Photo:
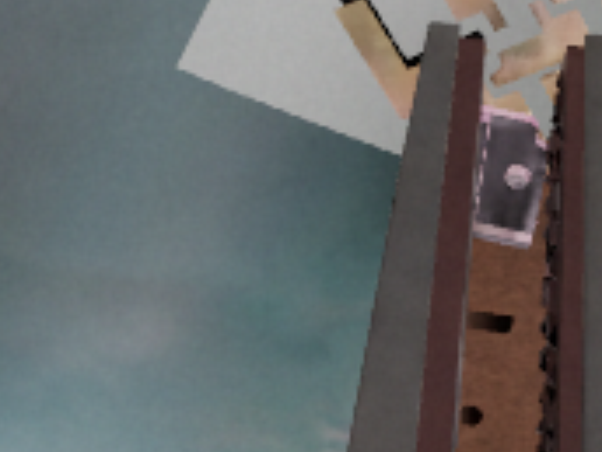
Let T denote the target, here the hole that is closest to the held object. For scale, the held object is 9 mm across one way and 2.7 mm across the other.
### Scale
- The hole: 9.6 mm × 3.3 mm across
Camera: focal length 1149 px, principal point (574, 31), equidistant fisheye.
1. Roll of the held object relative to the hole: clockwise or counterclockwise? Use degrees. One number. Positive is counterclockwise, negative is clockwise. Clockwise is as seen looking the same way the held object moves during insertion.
-7

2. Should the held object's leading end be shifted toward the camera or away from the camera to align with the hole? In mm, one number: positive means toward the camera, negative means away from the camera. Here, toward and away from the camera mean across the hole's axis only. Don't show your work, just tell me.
2.1

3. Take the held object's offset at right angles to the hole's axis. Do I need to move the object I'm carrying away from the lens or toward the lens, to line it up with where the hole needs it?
I need to move it toward the lens.

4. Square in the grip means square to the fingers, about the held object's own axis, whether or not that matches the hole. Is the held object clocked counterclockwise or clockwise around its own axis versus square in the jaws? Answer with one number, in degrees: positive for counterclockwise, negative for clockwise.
-8

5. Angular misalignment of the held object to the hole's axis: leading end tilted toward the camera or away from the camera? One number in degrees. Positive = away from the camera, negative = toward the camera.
4

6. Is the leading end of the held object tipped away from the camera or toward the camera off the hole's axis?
away

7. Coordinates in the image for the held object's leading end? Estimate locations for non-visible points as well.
(497, 235)

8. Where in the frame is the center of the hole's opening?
(478, 320)

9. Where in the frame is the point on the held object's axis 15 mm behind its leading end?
(511, 155)

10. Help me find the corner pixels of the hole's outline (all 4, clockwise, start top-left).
(444, 306), (513, 316), (512, 334), (442, 324)

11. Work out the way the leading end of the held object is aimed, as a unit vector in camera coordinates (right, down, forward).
[-0.16, 0.76, 0.63]

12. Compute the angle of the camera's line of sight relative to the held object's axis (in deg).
40

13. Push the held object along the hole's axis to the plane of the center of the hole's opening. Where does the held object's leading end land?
(481, 309)

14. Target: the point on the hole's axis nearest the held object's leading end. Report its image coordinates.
(493, 246)

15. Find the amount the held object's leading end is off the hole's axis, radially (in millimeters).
2.1
